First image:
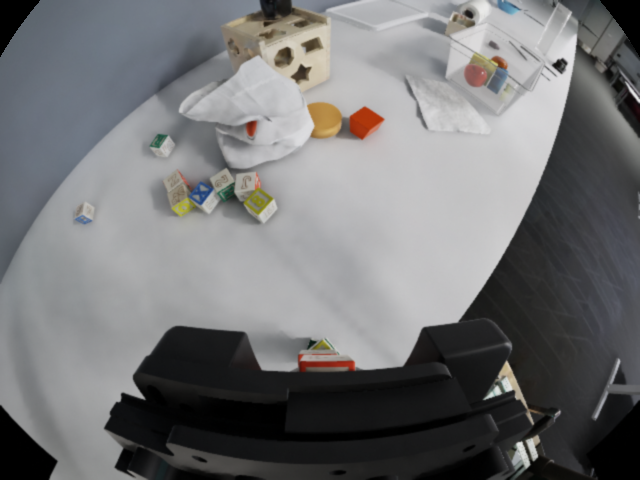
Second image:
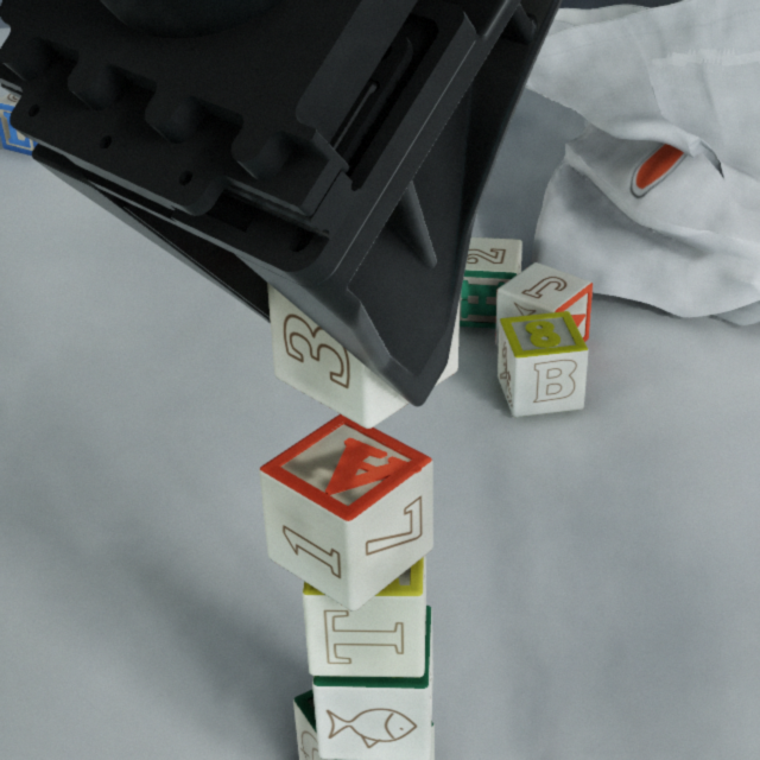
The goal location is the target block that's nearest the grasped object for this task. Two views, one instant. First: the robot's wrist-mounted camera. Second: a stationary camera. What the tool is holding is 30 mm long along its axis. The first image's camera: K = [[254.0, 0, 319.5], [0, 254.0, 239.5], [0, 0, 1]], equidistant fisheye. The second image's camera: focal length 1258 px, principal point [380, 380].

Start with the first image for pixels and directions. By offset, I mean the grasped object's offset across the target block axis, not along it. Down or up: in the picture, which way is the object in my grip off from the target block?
up
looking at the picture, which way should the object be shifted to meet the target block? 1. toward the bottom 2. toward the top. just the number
1
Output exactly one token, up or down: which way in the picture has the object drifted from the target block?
up
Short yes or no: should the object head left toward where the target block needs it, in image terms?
Yes
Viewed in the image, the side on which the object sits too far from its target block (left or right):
Right
